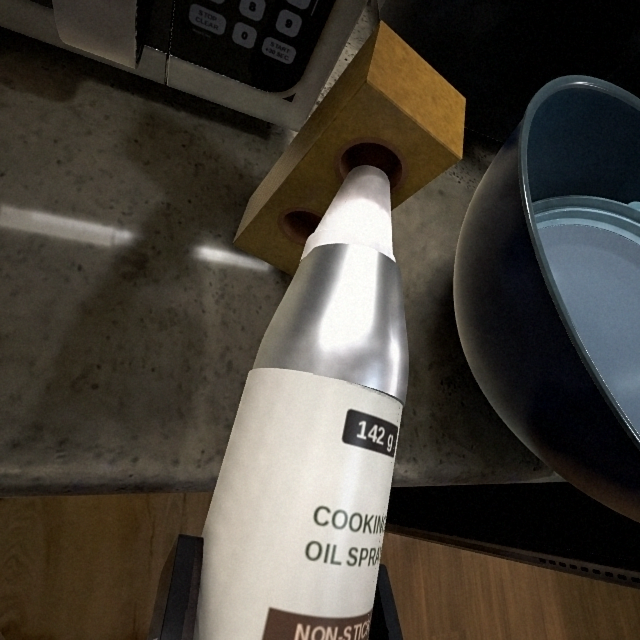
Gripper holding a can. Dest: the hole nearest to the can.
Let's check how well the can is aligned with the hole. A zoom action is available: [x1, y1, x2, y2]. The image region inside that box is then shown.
[220, 70, 470, 320]
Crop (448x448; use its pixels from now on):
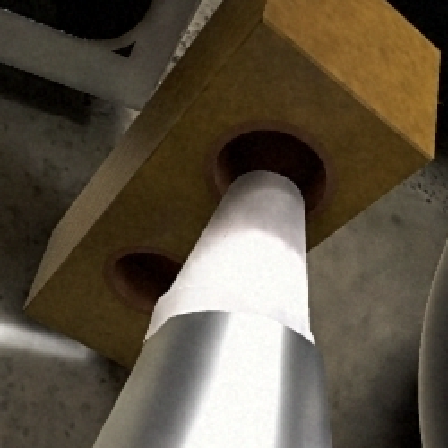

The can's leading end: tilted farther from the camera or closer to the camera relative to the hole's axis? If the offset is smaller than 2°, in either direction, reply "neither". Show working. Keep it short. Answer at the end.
If it were straight, the can would be seen about 43° from end-on
It's seen about 49° from end-on
Its tail end leans 49 - 43 = 6° farther from the camera, so its leading end points closer to the camera
Answer: closer

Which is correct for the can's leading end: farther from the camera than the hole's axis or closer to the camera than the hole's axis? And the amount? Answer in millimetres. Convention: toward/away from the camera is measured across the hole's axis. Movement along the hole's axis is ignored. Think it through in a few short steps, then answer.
Leading end at (267, 191), hole at (269, 179)
Gap along the axis ≈ 6.3 mm
Pushed straight in, it lands at (271, 172)
Its miss has a component of 6.3 px closer to the camera
Scale that way ≈ 3.36 px/mm
Offset = 6.3 / 3.36 = 1.9 mm
Answer: closer, 1.9 mm
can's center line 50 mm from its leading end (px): (225, 379)
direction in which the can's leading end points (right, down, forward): [0.22, -0.92, 0.34]
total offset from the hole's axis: 1.9 mm
